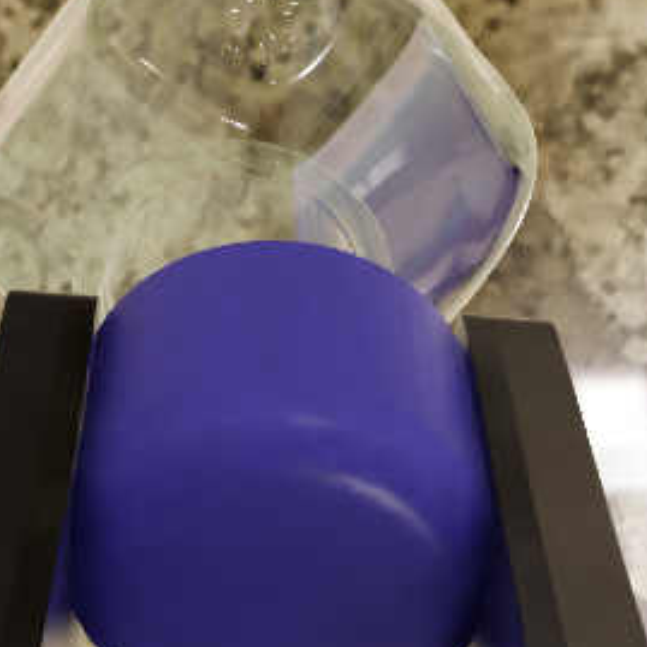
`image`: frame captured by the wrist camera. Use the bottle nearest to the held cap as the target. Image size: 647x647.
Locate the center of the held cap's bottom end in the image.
(274,399)

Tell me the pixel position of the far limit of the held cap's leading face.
(267,541)

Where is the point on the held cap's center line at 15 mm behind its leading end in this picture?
(275,544)

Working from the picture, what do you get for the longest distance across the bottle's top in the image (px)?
294

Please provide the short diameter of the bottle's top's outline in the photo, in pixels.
268

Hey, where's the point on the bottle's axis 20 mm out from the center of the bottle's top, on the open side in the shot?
(217,493)

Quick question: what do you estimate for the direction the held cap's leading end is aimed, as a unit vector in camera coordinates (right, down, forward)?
[0.06, -0.42, 0.90]

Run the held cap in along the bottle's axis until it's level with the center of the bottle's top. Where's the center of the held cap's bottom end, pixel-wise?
(274,357)

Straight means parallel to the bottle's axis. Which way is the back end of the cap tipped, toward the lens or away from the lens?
Away from the lens

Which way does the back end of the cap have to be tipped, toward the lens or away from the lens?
Toward the lens

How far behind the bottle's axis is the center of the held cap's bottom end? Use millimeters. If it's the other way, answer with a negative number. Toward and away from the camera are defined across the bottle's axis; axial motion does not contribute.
-1

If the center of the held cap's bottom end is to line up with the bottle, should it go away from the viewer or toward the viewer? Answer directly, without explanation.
Away

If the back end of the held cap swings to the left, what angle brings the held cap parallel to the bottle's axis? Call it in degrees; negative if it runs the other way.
+1

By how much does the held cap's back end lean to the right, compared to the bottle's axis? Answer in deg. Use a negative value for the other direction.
+1

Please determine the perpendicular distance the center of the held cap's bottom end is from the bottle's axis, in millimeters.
4
